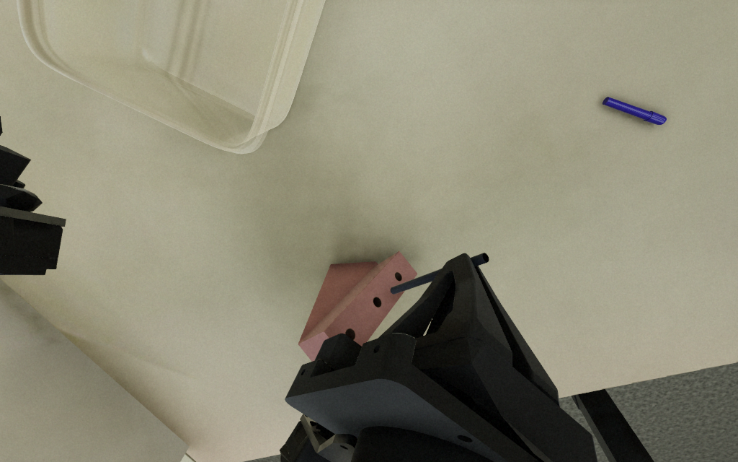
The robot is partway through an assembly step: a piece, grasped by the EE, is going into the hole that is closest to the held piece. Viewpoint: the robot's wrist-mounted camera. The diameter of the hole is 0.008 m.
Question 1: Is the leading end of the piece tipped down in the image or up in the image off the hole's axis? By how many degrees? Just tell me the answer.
Up, 5°

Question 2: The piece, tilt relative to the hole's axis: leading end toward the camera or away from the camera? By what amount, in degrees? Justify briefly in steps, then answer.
Leading end at [393, 290]
50 mm back along its center line: [442, 273]
If it were straight, that would be at [443, 264]
The difference has a component of 4.5 px toward the camera
At about 0.89 px/mm, that's 4.5 / 0.89 = 5.1 mm
Its tail end leans asin(5.1 / 50) = 6° that way, so its leading end points away from the camera
Answer: Away, 6°

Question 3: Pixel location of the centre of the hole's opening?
[377, 302]

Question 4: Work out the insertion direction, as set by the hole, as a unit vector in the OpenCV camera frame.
[-0.59, 0.46, 0.66]

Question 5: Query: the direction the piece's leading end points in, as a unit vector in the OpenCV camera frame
[-0.55, 0.37, 0.75]

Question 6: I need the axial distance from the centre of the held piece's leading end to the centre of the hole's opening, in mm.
25.3 mm

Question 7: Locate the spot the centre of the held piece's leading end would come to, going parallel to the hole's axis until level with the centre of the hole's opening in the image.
[373, 301]
